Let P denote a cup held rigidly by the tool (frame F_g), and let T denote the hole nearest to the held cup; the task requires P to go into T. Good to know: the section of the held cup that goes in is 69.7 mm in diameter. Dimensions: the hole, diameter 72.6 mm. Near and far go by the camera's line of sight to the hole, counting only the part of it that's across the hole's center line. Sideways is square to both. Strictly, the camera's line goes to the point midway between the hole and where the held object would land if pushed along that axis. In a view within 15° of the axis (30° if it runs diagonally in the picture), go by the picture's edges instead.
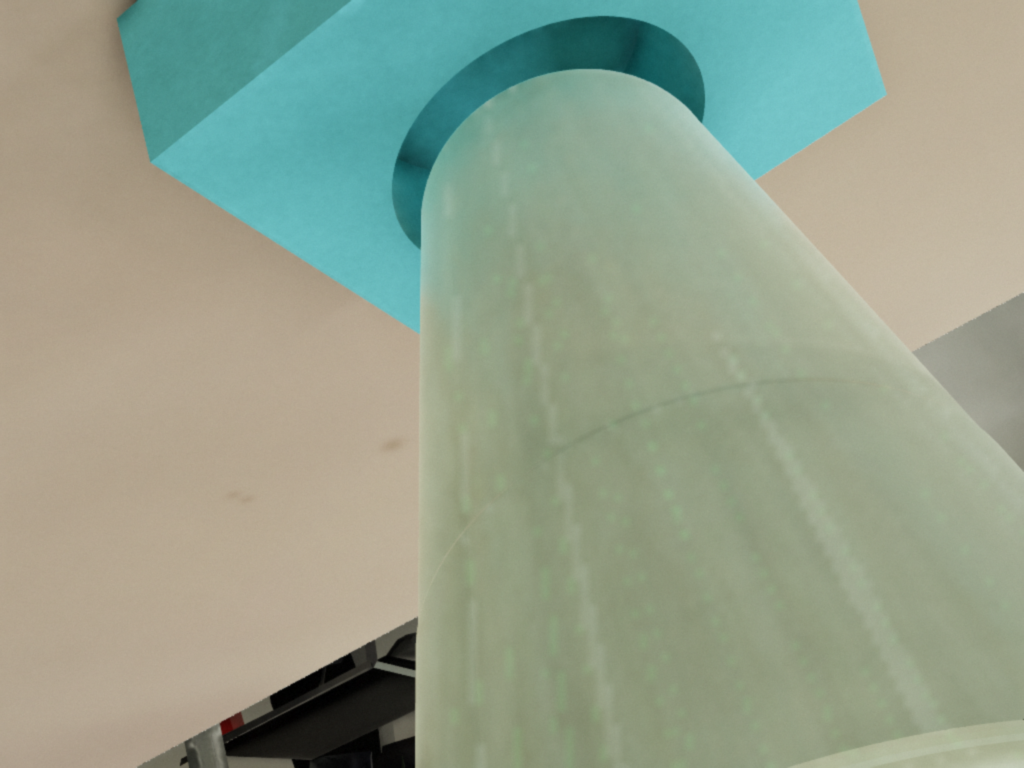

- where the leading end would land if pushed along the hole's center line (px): (550, 172)
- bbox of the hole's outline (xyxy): [393, 16, 703, 271]
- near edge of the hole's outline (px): (494, 47)
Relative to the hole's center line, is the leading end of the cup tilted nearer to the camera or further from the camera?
further
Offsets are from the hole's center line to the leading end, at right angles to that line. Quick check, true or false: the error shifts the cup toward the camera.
False
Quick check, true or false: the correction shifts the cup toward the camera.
True
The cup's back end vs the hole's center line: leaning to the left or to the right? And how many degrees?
left, 3°
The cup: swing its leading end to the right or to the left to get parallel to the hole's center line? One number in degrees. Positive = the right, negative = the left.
-3
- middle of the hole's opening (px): (552, 159)
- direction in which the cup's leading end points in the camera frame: [-0.14, -0.62, 0.77]
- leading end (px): (570, 211)
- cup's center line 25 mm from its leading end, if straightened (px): (615, 299)
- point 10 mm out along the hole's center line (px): (569, 191)
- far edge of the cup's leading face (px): (622, 317)
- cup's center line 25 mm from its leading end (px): (593, 273)
